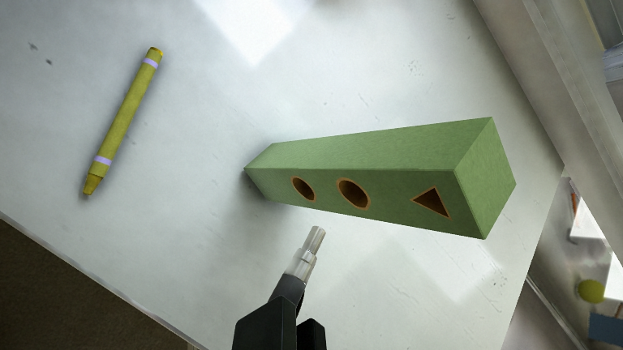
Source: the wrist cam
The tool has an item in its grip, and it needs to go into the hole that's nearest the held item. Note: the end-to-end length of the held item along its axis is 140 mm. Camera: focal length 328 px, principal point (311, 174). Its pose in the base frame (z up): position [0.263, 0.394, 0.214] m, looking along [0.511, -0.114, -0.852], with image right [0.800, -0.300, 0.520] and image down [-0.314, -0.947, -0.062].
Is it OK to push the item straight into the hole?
No. Tilt the item's tail end 14° to the left, pivoting on its leading end. Then slide it straight in.
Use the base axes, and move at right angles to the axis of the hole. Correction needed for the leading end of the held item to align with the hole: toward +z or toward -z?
-z
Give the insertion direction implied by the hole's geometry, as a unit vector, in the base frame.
[0.93, 0.36, 0.00]
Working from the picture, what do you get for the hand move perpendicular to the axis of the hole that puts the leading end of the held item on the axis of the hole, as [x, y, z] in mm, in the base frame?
[0.6, -1.6, -1.3]
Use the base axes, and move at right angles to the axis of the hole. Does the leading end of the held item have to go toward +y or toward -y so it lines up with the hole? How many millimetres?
-y, 1.6 mm
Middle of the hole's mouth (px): (353, 194)
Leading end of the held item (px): (319, 229)
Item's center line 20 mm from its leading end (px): (297, 274)
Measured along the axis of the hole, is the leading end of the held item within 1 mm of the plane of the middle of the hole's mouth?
No
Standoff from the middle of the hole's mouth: 23.5 mm
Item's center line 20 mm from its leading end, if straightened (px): (286, 267)
